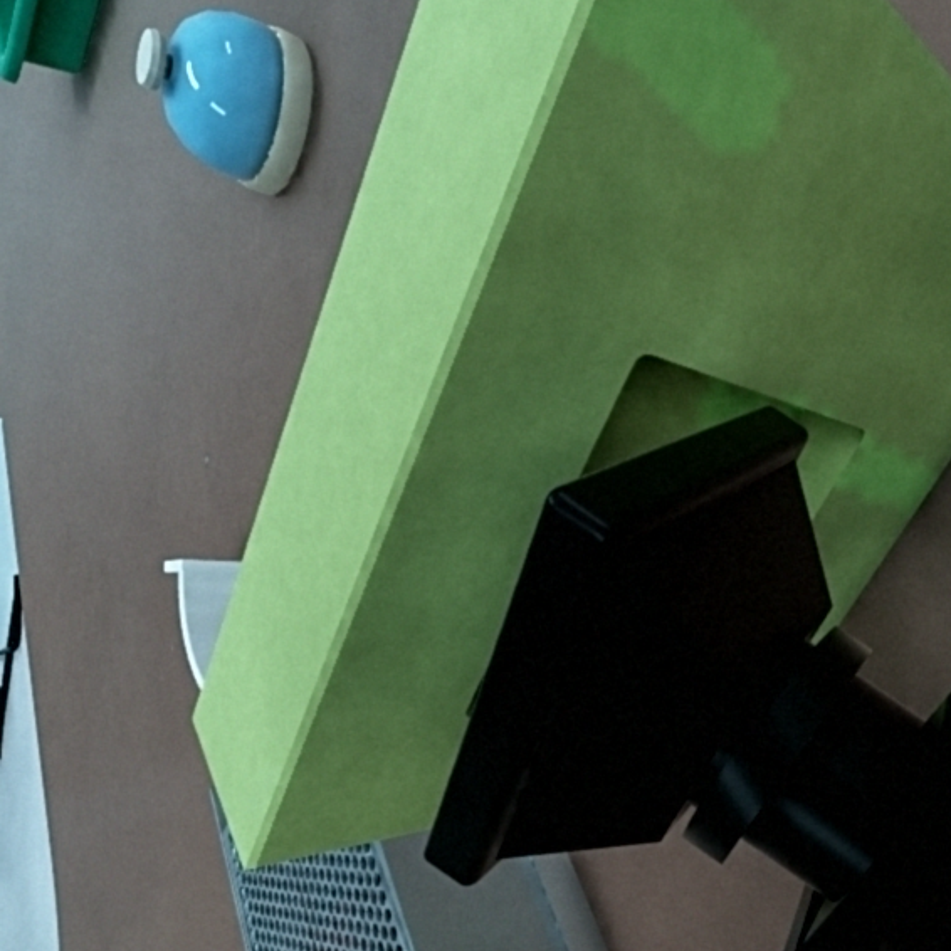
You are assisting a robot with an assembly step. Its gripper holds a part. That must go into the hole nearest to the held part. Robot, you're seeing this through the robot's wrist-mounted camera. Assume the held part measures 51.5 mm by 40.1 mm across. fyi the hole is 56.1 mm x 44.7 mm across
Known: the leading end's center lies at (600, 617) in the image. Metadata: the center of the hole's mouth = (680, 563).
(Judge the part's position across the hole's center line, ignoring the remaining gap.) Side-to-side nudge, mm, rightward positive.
12.1 mm
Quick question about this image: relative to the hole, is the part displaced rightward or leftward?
It's displaced leftward.
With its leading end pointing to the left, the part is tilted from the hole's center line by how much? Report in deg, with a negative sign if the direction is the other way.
15
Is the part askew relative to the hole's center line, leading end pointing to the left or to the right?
Left
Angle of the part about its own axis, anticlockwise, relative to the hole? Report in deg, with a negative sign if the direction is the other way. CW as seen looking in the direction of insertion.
10
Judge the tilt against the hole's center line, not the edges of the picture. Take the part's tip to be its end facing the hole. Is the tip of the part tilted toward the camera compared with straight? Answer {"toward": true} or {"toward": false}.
{"toward": true}
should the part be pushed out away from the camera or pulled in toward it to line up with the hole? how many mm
pushed out away from the camera, 18.3 mm
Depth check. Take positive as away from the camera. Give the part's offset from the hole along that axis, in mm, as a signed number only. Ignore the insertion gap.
-18.3
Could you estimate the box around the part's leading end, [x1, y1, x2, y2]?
[414, 398, 768, 859]
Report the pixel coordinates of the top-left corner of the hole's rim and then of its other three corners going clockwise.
(639, 350), (867, 430), (705, 692), (461, 719)
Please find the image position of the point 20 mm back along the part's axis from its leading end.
(741, 719)
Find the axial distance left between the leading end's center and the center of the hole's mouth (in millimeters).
13.3
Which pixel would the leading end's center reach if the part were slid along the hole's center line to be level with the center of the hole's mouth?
(548, 547)
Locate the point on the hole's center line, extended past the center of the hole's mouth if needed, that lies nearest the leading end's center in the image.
(731, 622)
